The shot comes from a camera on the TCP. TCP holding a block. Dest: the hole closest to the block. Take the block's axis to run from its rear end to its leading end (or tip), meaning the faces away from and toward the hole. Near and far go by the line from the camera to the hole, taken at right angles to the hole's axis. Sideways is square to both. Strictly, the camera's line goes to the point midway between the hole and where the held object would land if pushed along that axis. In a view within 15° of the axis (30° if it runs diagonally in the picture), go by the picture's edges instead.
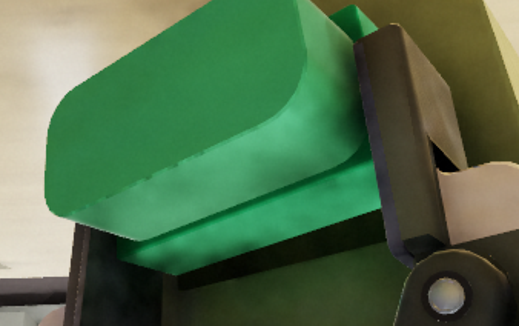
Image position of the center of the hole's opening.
(288, 190)

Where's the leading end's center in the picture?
(278, 169)

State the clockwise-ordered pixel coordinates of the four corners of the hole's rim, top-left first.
(175, 166), (415, 71), (454, 224), (177, 292)

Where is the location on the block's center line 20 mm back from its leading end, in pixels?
(220, 139)

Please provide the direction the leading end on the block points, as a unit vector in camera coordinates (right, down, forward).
[0.65, 0.34, 0.68]

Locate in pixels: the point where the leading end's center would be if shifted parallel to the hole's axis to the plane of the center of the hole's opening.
(288, 176)

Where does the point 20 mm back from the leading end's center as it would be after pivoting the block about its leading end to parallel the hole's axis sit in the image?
(222, 137)

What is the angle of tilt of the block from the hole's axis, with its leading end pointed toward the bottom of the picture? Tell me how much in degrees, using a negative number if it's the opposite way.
-1

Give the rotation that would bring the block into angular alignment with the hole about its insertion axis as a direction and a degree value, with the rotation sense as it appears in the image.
clockwise 2 deg

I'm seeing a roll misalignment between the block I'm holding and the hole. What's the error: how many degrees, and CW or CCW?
2° CCW

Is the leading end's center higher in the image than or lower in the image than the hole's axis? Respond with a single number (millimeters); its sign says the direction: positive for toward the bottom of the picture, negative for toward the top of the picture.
-2.8

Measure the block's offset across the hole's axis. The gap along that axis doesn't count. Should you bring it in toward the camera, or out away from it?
In toward the camera
